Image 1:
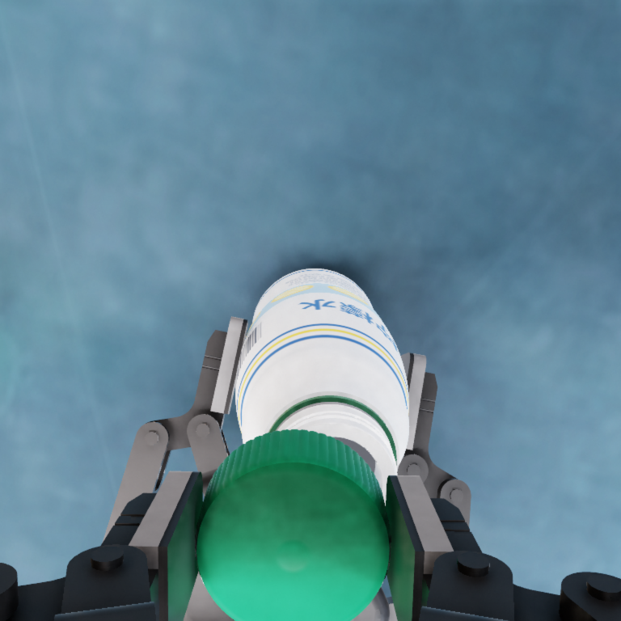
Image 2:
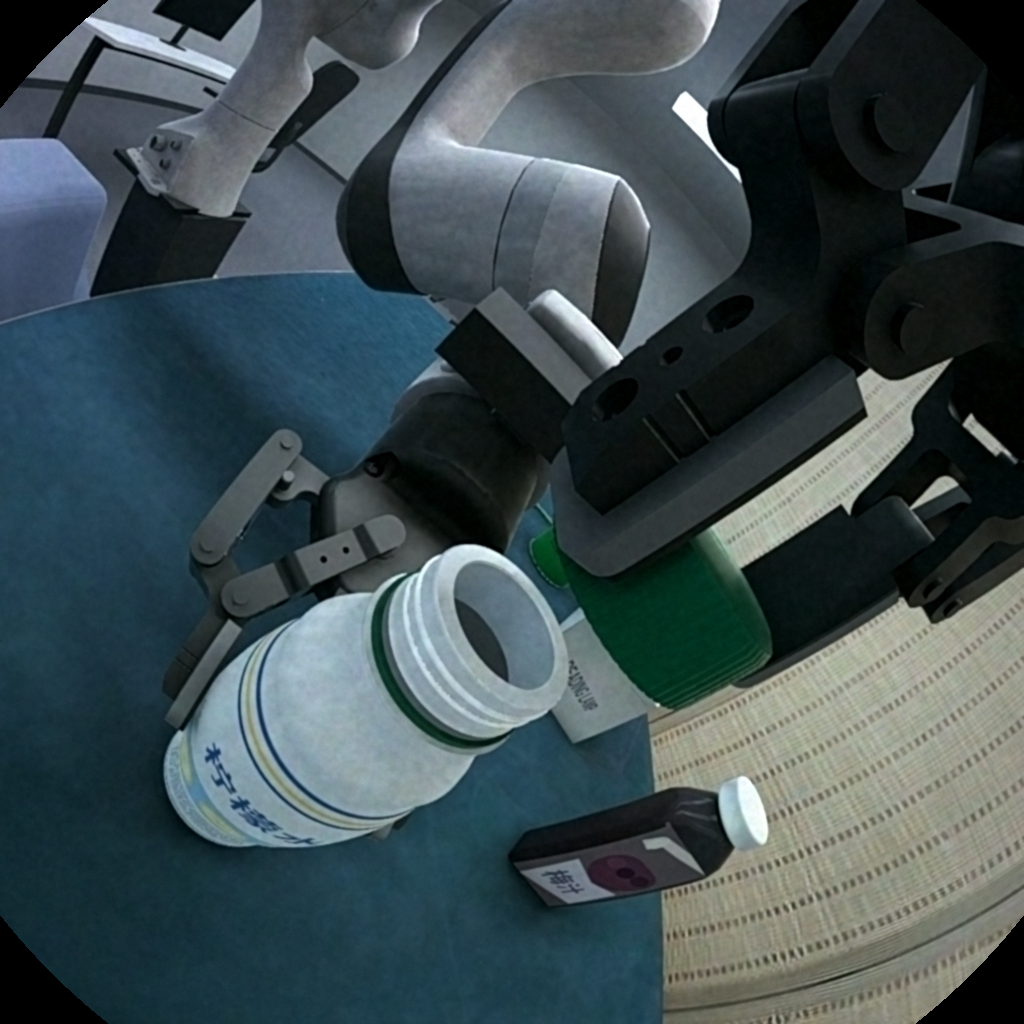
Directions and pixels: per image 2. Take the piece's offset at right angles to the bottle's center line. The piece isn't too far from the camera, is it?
Yes, it is.

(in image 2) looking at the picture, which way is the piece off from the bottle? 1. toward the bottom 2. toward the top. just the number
1

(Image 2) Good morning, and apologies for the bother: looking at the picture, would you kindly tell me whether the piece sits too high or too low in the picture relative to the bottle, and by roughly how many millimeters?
Too low, by 7.9 mm

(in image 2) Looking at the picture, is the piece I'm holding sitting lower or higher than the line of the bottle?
lower
